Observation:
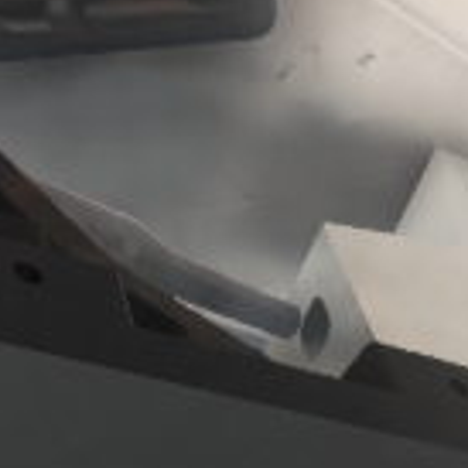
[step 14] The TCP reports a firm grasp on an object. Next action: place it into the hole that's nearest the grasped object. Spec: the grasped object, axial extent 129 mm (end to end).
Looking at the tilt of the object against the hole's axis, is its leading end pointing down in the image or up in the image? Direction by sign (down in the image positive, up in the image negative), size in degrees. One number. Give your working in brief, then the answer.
Leading end at [296, 325]
30 mm back along its center line: [142, 262]
If it were straight, that would be at [133, 301]
The difference has a component of 40.4 px up in the image
At about 6.07 px/mm, that's 40.4 / 6.07 = 6.7 mm
Its rear end leans asin(6.7 / 30) = 13° that way, so its leading end points down in the image
=> 13
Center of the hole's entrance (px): [315, 328]
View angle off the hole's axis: 64°
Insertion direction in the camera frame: [0.92, 0.17, 0.35]
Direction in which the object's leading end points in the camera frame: [0.87, 0.39, 0.31]
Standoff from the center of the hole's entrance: 4.5 mm
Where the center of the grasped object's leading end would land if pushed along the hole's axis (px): [319, 328]
